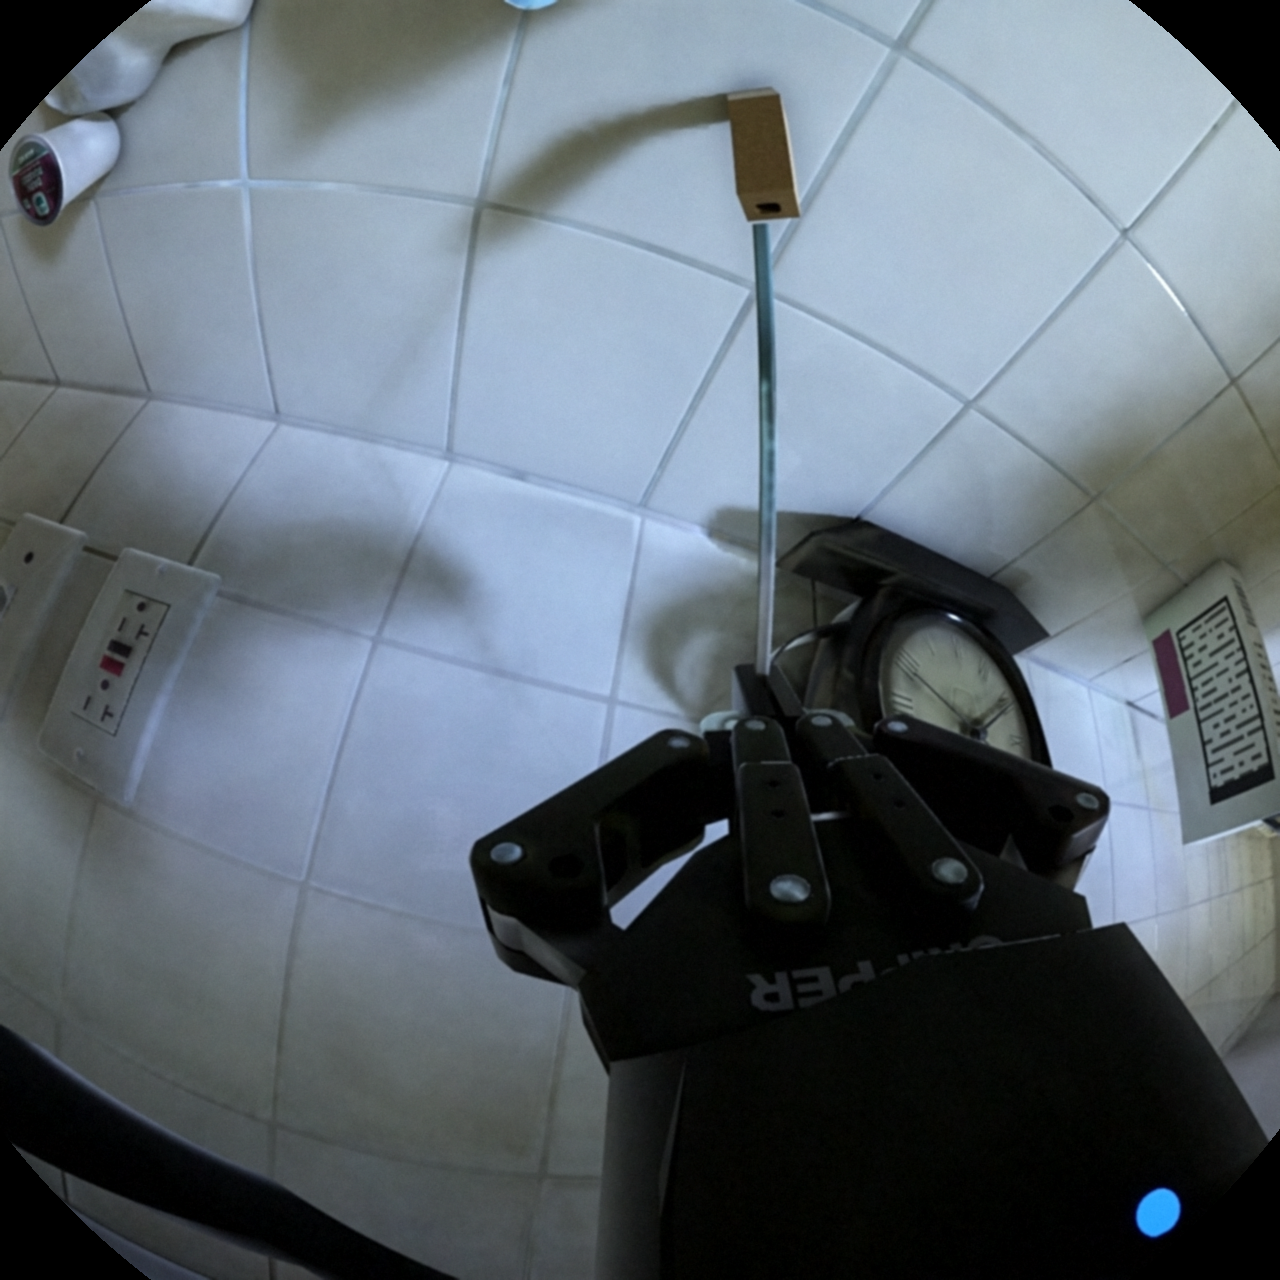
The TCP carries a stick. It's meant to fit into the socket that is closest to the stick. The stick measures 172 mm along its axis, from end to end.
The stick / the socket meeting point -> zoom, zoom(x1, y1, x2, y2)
zoom(670, 140, 830, 300)
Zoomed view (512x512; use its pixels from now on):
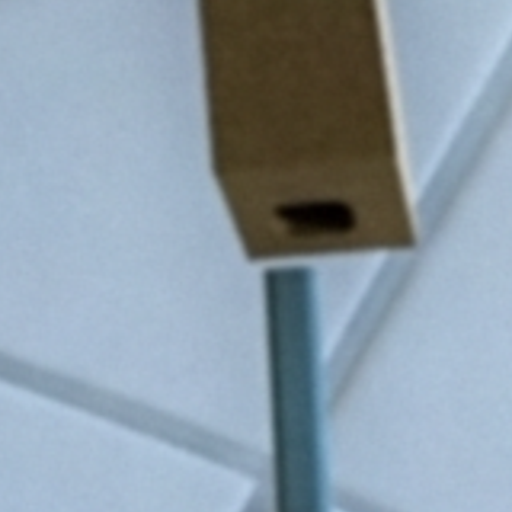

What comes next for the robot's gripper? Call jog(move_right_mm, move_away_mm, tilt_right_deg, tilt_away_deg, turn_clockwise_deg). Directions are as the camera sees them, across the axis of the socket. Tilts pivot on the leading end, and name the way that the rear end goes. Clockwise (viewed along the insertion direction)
jog(2.2, -1.8, 1, -12, 0)
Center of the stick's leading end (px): (290, 272)
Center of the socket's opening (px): (312, 219)
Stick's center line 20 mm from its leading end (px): (303, 491)
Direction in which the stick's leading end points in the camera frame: [-0.03, -0.93, -0.35]
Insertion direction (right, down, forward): [0.00, -0.99, -0.15]
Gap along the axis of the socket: 4.5 mm
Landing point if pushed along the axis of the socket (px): (287, 231)
